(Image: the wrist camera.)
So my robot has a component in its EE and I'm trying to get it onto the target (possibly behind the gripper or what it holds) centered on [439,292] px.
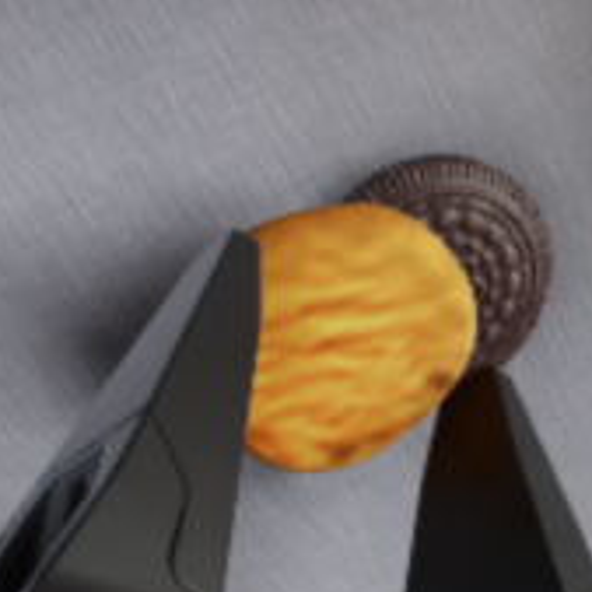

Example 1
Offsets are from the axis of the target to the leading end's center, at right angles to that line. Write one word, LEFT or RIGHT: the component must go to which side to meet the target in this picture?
RIGHT
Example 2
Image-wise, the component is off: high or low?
Low
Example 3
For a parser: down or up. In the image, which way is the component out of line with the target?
down
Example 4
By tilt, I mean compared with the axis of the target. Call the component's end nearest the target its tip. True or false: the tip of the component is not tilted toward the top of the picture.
False
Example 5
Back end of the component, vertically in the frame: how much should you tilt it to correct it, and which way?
7°, up
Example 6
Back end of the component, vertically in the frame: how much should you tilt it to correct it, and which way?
7°, up
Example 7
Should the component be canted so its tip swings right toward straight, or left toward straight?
Right
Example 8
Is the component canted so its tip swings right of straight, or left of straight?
Left
